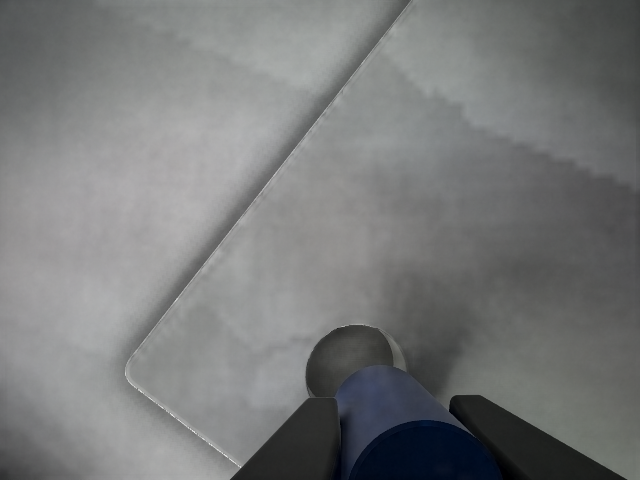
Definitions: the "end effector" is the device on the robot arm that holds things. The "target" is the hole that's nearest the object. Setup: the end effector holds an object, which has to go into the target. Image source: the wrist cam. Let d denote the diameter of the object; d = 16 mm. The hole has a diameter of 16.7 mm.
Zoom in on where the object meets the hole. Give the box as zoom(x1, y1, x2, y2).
zoom(300, 230, 550, 480)
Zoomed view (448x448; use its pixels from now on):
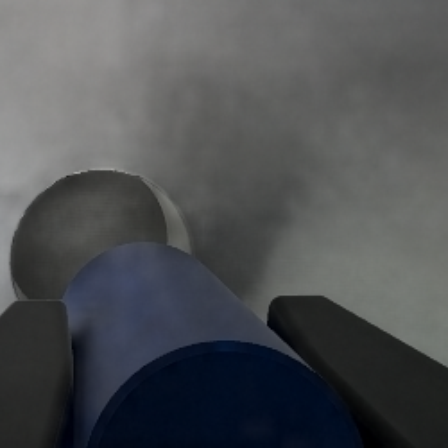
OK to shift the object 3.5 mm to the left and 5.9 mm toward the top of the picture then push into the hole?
No. Tilt the object's rear end 3.3 deg to the right, pivoting on its leading end. Then make that move, and guide it straight in.
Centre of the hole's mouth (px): (102, 261)
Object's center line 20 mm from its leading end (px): (168, 377)
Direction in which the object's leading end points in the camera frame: [-0.01, 0.05, 1.00]
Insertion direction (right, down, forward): [-0.07, 0.02, 1.00]
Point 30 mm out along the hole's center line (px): (152, 328)
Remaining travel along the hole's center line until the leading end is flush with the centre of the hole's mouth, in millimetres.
Unclear from nearly end-on: about 0 to 12 mm. A side view would settle it.
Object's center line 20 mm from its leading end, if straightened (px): (183, 385)
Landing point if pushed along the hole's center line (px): (140, 324)
